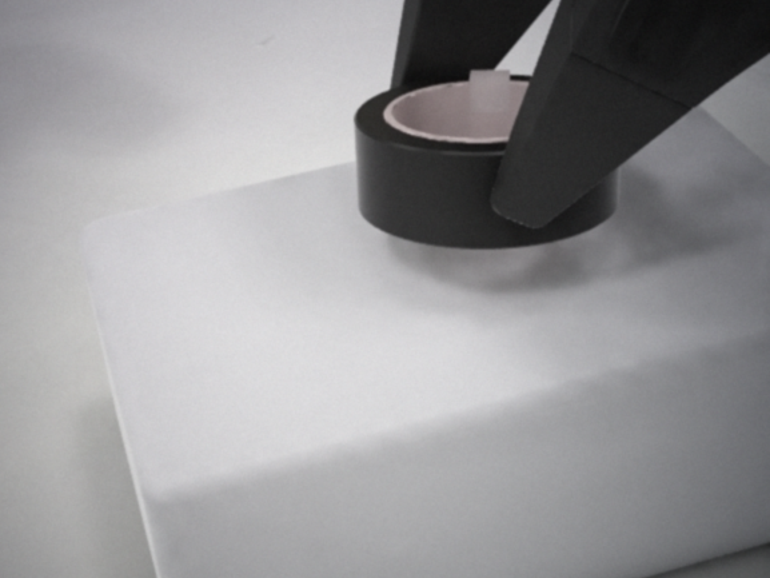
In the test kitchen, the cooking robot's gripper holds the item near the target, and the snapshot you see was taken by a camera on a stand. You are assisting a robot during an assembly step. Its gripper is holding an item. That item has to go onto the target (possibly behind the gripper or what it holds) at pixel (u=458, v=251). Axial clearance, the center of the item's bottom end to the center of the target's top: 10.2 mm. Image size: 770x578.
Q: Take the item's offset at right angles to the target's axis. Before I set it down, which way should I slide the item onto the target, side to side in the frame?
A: Left
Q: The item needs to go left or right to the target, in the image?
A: Left
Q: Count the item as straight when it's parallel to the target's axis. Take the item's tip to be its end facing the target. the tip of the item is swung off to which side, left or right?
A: left
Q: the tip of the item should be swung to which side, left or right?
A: right
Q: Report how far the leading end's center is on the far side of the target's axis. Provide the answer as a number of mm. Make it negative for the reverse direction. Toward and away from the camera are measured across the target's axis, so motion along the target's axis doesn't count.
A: 2.1
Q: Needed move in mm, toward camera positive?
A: 2.1 mm
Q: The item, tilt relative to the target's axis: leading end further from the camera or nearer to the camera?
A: nearer
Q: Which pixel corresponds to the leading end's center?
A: [487, 202]
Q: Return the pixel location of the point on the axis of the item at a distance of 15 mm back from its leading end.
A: [486, 133]
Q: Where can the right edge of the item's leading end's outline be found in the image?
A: [618, 198]
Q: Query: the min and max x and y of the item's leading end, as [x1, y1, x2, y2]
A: [358, 160, 619, 251]
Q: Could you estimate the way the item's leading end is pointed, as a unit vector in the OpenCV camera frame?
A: [0.05, 0.91, 0.42]
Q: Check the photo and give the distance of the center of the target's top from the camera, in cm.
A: 31.6 cm
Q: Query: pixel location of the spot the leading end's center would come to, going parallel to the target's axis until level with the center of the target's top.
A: [490, 243]
